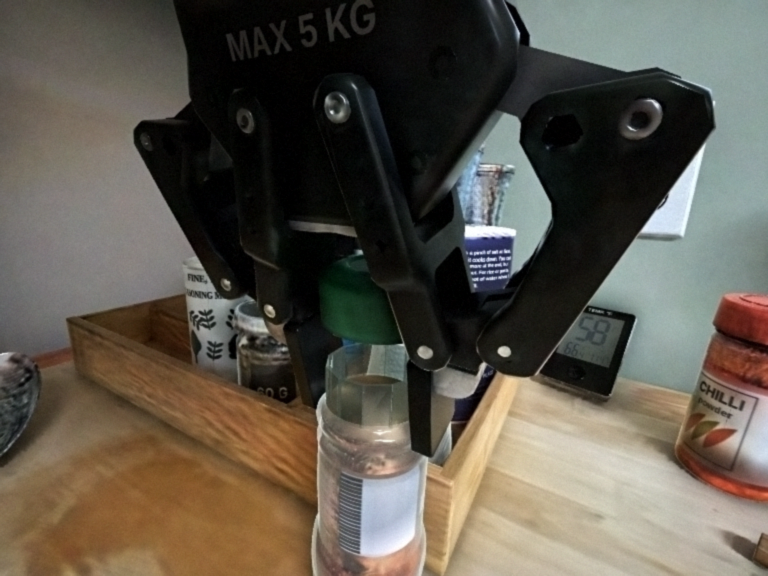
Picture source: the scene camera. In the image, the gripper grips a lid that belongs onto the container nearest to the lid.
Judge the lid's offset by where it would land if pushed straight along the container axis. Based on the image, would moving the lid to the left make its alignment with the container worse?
No

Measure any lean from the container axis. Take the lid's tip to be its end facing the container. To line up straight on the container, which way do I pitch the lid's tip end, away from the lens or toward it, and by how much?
Toward the lens, 5°

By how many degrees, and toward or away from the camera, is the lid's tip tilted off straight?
5 degrees, away from the camera.

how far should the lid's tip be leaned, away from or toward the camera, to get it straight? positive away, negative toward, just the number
-5°

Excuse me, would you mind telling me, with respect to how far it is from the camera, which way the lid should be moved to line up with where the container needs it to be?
Nearer the camera
